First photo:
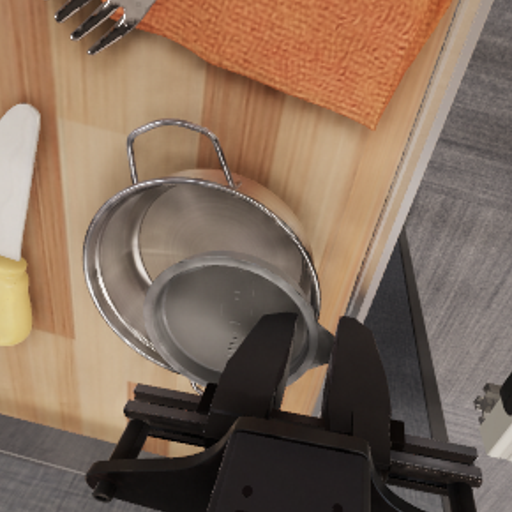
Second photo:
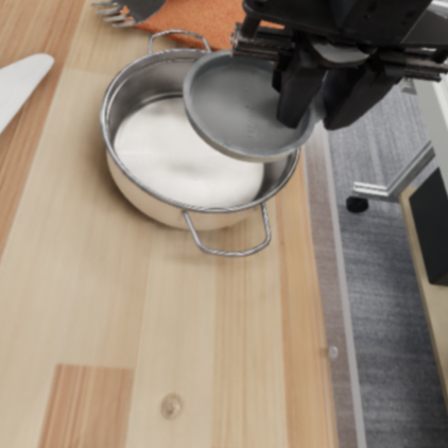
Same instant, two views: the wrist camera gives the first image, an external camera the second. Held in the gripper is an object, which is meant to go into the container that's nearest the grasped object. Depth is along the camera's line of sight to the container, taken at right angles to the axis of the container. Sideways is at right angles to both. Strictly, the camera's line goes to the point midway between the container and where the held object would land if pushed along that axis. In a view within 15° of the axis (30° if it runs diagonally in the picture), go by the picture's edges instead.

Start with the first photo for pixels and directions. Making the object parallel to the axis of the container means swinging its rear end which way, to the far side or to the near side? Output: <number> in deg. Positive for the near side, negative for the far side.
0

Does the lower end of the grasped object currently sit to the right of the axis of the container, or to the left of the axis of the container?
right

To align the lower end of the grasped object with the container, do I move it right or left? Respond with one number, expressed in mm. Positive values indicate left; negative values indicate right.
16.5
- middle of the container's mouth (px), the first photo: [199, 295]
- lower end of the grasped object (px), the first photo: [235, 319]
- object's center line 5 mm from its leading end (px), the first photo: [231, 328]
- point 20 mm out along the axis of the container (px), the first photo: [181, 326]
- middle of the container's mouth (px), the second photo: [205, 119]
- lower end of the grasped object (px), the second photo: [246, 109]
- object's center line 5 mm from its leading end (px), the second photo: [249, 102]
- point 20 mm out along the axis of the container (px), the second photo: [215, 93]
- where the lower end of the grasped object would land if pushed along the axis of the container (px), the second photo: [240, 123]
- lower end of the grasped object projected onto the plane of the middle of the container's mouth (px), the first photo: [241, 302]

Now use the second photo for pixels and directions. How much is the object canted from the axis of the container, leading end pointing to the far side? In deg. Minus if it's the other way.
0
